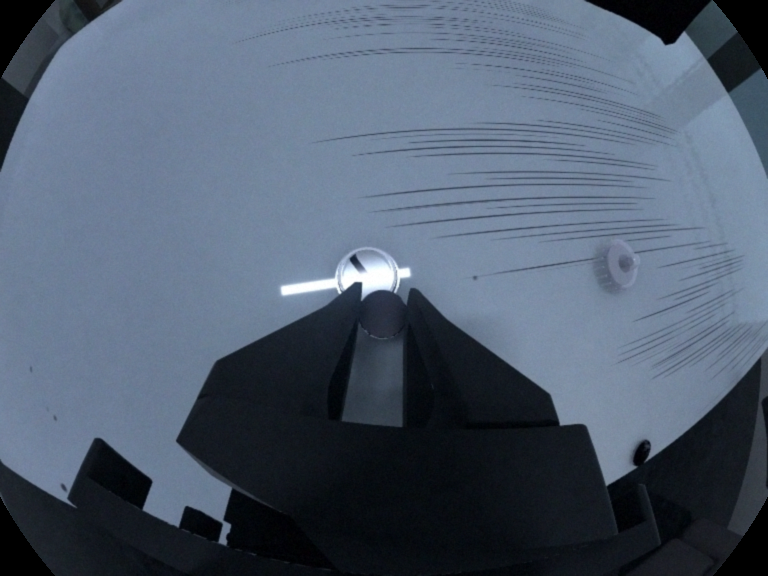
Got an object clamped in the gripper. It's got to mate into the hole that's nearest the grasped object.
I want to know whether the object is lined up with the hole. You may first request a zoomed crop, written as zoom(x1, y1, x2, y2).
zoom(260, 190, 500, 430)
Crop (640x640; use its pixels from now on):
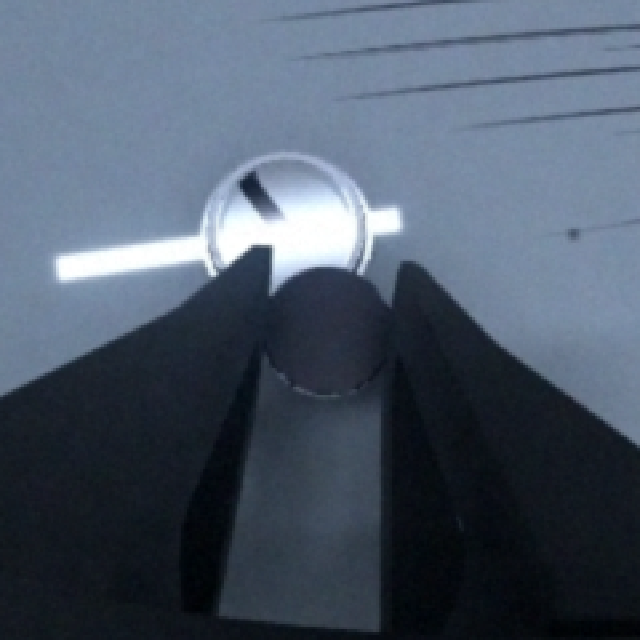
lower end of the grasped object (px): (326, 333)
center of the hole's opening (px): (285, 227)
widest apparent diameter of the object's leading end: 130 px
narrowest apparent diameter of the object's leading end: 126 px
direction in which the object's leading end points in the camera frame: [-0.06, 0.29, 0.96]

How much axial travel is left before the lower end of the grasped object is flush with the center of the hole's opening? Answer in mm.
Can't tell exactly when looking along the axis: roughly 2 to 16 mm. A side view would help.
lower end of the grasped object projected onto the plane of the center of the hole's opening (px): (325, 334)

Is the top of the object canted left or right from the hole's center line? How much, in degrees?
Hard to tell from this view: somewhere between 23° left and 8° right. I'd look again from closer, or from another side.

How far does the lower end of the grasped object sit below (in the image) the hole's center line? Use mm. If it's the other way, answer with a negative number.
17.5

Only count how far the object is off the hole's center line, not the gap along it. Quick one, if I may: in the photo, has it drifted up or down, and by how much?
Down, 17.5 mm

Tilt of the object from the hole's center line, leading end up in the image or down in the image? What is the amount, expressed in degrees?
Hard to tell from this view: probably between 10° up and 21° down. A closer look or another angle would help.

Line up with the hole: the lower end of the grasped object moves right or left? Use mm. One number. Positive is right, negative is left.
-6.6

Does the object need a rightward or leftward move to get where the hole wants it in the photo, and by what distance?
Leftward, 6.6 mm
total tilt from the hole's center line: 10°
